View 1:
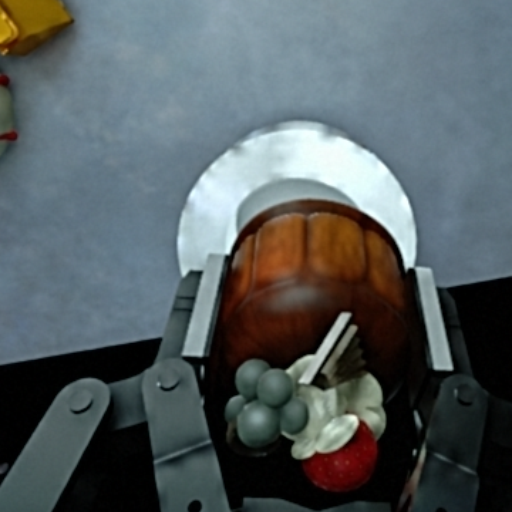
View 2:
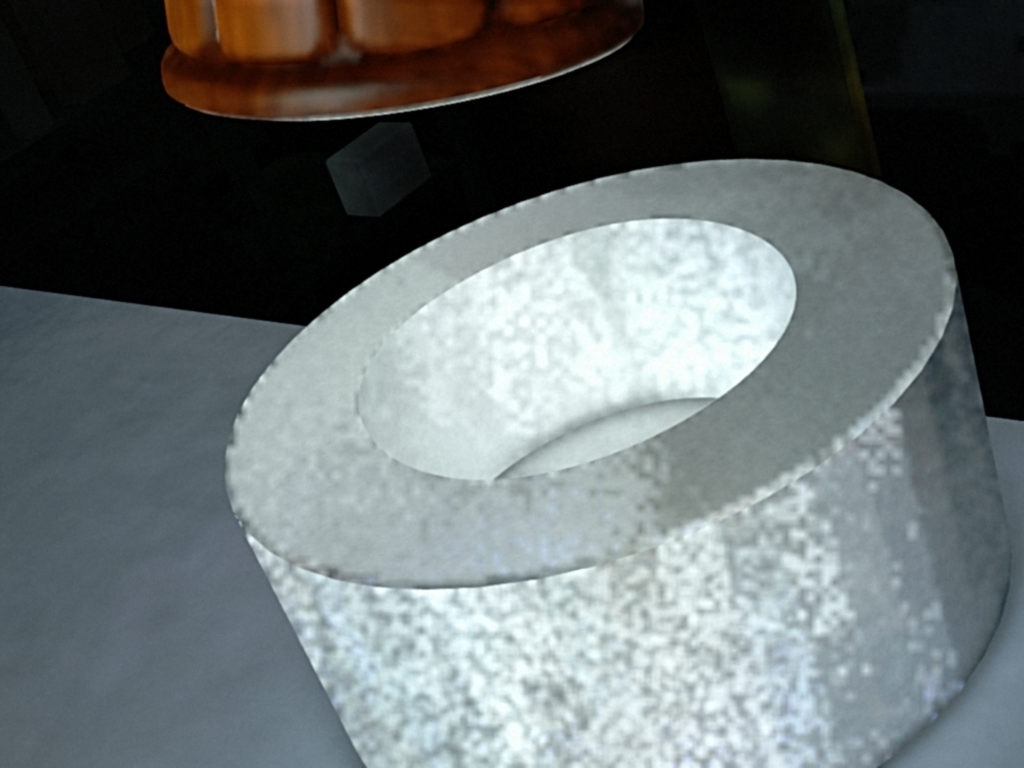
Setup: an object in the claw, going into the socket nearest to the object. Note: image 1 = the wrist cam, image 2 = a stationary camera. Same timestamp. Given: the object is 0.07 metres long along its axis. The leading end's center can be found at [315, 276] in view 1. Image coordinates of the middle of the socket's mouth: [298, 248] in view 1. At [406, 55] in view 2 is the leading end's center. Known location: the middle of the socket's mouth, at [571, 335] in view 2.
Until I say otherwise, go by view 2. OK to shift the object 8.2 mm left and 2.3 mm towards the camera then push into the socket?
Not yet. That move goes the wrong way. Tilt the object's tail end 12 degrees left and 4 degrees towards the camera, pivoting on its leading end. Shift the object 8.2 mm right and 2.3 mm towards the camera. Then guide it straight in.
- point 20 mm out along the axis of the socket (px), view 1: [298, 264]
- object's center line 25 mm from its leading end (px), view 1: [313, 322]
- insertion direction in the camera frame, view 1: [-0.07, -0.18, 0.98]
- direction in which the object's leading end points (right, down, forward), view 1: [-0.01, -0.38, 0.92]
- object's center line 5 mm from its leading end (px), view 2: [400, 17]
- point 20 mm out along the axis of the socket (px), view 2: [528, 213]
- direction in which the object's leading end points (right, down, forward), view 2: [0.12, 0.90, 0.42]
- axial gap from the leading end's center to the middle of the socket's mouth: 45.9 mm
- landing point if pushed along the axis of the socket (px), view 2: [515, 347]
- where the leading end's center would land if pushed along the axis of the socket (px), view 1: [313, 236]
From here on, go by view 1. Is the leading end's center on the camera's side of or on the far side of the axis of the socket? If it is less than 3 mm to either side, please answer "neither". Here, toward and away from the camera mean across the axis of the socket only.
camera's side
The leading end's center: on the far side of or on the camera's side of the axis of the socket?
camera's side
